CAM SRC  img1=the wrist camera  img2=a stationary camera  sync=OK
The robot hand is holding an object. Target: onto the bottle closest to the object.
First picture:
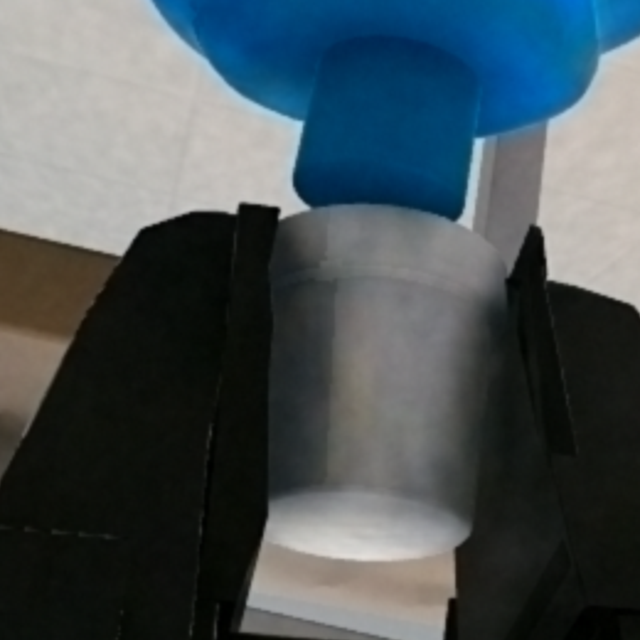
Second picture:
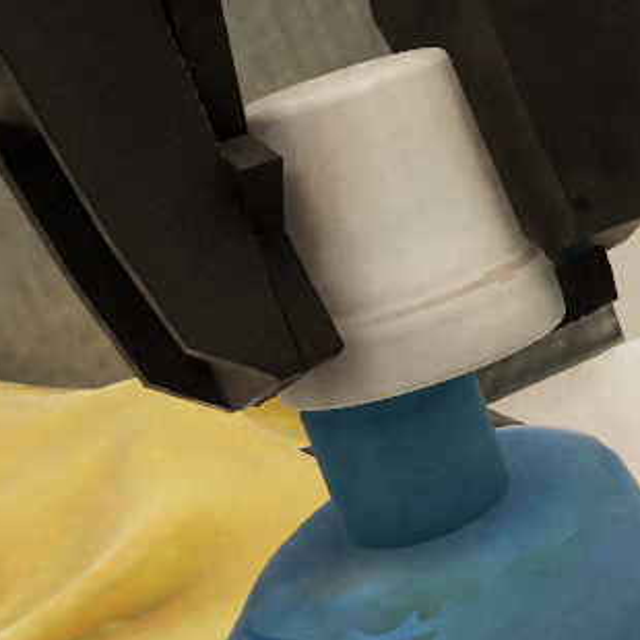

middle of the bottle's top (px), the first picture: (377, 200)
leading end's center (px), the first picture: (374, 272)
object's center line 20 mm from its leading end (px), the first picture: (360, 481)
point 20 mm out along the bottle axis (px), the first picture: (338, 423)
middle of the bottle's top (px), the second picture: (382, 380)
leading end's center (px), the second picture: (423, 358)
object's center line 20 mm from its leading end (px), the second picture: (349, 128)
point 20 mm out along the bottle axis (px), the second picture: (306, 169)
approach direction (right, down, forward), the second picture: [0.32, 0.87, 0.38]
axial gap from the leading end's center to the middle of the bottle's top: 0.0035 m
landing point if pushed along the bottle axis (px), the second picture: (437, 395)
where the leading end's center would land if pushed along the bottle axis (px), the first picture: (380, 238)
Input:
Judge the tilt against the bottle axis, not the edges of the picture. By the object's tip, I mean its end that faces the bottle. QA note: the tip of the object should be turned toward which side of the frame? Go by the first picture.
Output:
Right
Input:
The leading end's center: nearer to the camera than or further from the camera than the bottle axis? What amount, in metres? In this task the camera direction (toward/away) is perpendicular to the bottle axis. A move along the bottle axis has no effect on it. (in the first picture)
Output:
further, 0.0085 m
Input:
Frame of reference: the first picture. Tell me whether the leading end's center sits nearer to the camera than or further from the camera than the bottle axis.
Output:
further
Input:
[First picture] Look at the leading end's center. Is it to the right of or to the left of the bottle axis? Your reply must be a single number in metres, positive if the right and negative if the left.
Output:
0.0008
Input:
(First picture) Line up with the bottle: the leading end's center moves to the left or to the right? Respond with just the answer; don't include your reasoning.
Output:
left
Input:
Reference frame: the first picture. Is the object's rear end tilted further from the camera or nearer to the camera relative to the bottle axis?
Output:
nearer
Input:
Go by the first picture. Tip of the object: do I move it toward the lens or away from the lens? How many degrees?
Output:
Toward the lens, 8.8°
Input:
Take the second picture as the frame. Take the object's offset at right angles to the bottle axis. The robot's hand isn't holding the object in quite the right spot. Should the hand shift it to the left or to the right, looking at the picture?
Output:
It should shift it to the left.
